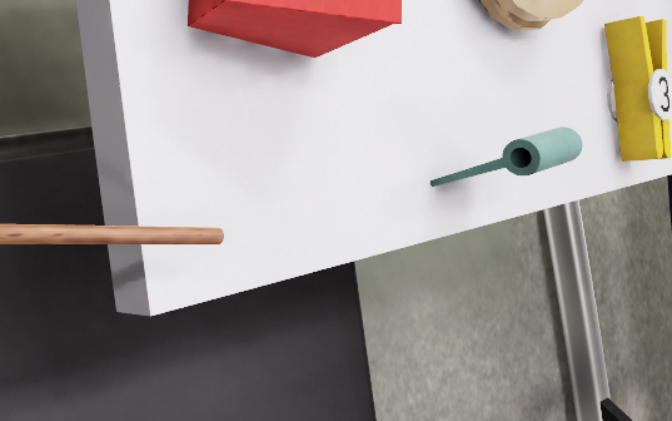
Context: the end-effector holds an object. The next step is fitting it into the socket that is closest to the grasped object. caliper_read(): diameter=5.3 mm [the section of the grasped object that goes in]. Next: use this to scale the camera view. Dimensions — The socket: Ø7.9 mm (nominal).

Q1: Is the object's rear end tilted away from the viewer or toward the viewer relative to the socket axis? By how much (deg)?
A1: Away, 12°
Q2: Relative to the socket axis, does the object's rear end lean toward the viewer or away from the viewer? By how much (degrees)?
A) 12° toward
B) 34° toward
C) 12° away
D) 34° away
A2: C
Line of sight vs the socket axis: 29°
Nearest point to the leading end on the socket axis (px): (234, 246)
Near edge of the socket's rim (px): (530, 154)
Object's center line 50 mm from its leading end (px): (61, 234)
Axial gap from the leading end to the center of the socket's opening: 155.0 mm
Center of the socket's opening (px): (520, 157)
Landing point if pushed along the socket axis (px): (506, 151)
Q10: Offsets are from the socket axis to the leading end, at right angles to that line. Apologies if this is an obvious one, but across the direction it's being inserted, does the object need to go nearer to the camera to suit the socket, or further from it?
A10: nearer
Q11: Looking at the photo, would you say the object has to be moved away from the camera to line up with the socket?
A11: No
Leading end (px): (221, 235)
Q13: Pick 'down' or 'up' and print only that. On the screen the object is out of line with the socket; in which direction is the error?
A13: up
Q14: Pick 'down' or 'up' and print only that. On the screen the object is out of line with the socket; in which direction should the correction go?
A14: down
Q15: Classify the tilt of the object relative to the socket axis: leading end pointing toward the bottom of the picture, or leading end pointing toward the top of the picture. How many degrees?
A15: Down, 15°
